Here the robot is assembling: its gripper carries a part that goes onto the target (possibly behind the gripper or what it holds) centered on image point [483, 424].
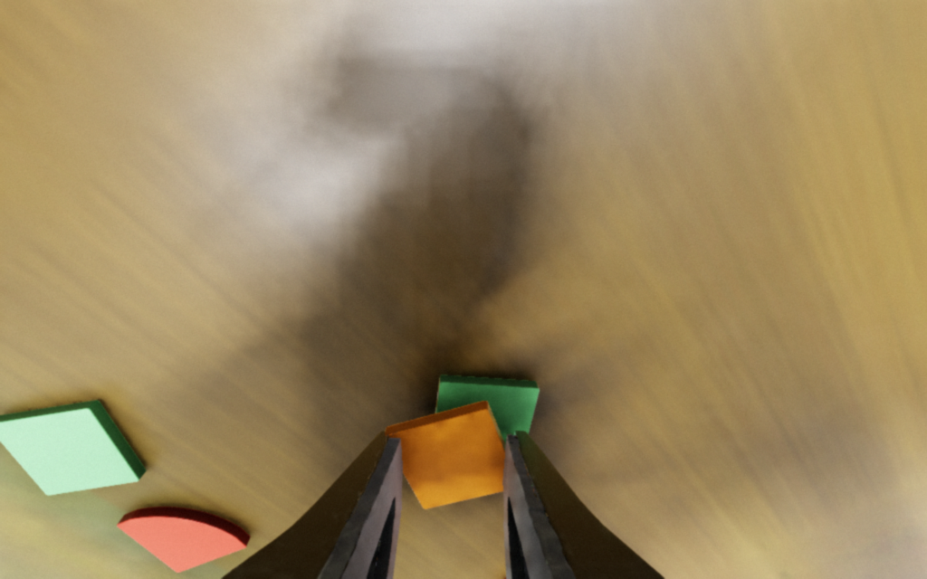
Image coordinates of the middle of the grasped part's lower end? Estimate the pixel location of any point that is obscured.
(453, 452)
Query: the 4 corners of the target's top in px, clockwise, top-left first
(439, 382), (540, 388), (522, 462), (430, 458)
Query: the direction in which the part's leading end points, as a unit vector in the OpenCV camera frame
[0.02, -0.41, 0.91]
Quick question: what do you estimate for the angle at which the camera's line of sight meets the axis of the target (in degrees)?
44 degrees
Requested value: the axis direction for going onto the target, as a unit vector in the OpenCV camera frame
[-0.06, -0.42, 0.90]
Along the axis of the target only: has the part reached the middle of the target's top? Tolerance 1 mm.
no
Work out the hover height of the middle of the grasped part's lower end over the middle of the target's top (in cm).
0.8 cm
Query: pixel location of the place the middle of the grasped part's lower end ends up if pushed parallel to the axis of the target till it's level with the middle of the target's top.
(452, 427)
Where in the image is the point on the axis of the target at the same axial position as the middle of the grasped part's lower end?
(486, 449)
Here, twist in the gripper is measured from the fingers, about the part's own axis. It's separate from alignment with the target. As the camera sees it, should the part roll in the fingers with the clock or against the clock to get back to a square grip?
with the clock
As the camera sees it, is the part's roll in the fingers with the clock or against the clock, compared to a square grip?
against the clock
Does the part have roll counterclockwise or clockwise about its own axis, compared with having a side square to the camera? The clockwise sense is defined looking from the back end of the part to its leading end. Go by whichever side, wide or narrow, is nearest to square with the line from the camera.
counterclockwise
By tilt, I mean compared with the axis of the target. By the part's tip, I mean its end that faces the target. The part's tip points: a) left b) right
b
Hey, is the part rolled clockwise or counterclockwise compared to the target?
counterclockwise
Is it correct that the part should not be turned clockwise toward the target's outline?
No
